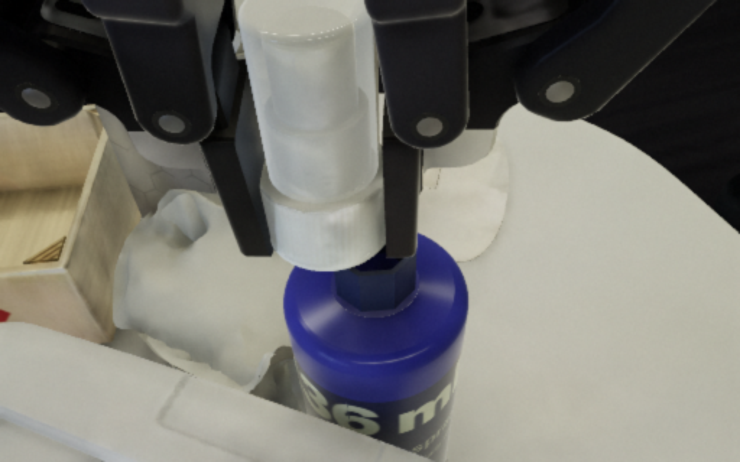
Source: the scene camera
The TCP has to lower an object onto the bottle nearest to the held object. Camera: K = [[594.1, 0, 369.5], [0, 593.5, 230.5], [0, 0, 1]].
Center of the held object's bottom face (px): x=330, y=223
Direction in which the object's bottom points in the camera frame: [0.03, 0.68, 0.73]
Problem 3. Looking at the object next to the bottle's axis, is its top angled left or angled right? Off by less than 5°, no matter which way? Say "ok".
ok
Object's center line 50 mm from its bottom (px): x=305, y=10
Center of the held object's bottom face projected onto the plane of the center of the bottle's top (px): x=335, y=265
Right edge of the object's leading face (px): x=392, y=219
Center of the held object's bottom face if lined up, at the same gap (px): x=372, y=200
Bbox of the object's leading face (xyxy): [268, 181, 392, 271]
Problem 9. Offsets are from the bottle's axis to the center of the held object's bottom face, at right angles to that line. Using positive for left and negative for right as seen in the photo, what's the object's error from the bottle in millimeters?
+9.8 mm
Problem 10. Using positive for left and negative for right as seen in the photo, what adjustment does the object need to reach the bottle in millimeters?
-9.8 mm
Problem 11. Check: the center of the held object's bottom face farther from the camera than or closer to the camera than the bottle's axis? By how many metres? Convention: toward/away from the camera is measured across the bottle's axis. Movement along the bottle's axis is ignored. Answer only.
Closer, 0.0066 m
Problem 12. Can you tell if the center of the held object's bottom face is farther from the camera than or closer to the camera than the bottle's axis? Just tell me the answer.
Closer
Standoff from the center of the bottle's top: 0.0147 m
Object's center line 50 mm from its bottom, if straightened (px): x=306, y=9
